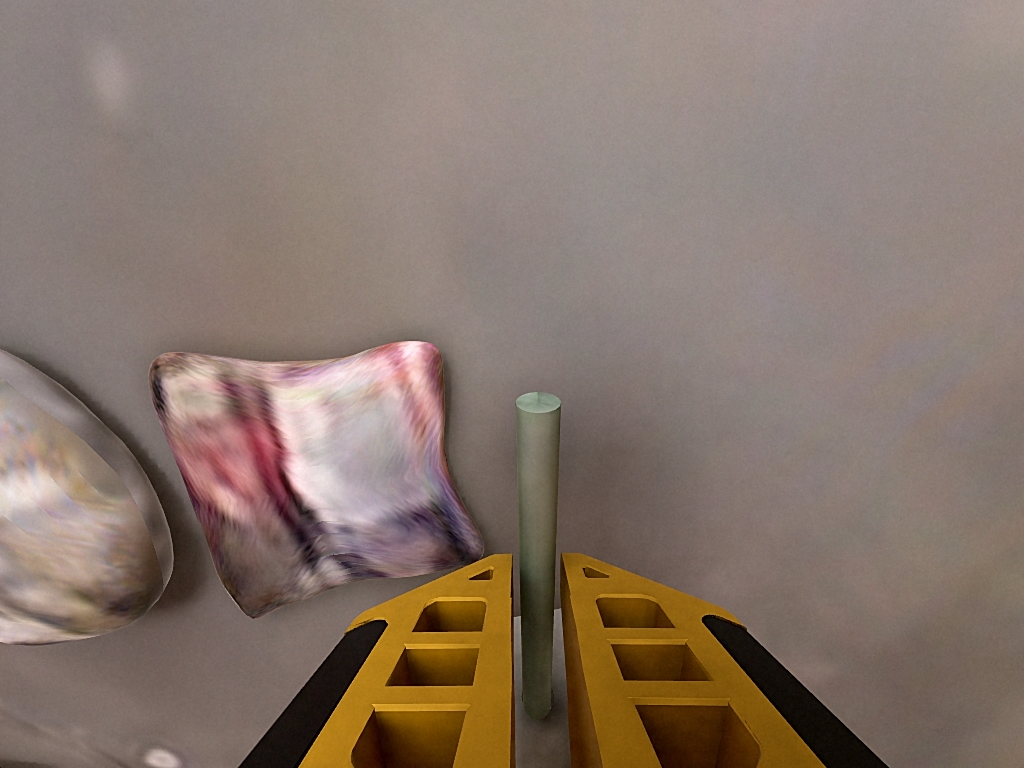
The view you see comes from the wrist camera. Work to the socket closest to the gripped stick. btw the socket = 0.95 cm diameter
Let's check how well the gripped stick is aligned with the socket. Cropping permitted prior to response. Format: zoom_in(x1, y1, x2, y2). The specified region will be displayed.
zoom_in(440, 558, 650, 768)
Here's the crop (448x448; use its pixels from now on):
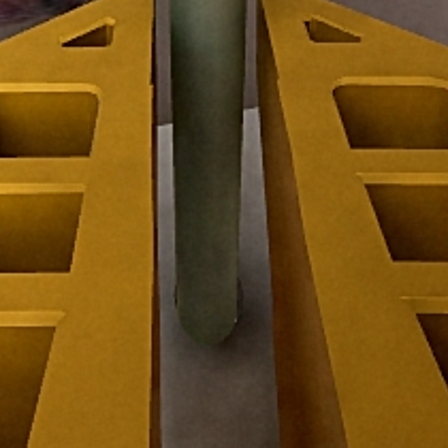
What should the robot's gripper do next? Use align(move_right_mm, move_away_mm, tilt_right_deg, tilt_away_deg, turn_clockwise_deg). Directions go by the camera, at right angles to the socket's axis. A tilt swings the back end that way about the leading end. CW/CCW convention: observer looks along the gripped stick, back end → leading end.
align(0.3, 3.7, -1, 6, 0)
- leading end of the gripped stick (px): (206, 308)
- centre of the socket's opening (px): (208, 294)
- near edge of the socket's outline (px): (209, 335)
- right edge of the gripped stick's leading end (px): (236, 309)
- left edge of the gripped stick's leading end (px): (176, 307)
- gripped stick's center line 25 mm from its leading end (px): (207, 194)
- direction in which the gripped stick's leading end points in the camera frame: [0.03, 0.91, 0.42]
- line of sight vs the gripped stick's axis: 25°
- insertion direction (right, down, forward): [0.03, 0.94, 0.33]
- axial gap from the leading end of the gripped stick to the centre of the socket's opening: 3 mm
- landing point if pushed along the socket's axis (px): (206, 324)
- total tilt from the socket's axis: 6°
